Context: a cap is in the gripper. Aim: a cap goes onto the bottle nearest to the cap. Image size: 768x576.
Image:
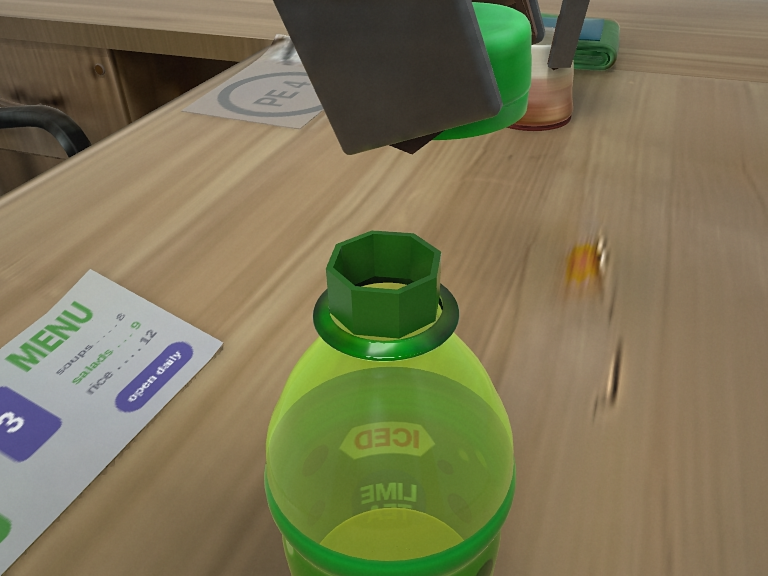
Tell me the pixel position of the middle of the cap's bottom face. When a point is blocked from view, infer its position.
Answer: [445, 108]
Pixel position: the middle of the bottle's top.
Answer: [384, 259]
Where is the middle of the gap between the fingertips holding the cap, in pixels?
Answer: [452, 87]
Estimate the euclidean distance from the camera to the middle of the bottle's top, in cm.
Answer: 14.0 cm
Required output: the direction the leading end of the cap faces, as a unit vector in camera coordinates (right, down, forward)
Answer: [0.08, 0.82, 0.57]
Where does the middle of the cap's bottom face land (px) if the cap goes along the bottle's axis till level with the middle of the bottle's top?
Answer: [441, 256]
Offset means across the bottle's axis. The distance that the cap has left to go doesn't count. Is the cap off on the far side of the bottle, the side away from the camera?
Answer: Yes
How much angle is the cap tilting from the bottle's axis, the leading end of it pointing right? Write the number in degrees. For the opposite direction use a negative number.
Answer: 3
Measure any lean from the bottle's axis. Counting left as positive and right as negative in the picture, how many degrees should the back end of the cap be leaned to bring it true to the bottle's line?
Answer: -3°
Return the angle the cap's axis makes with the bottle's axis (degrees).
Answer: 3 degrees
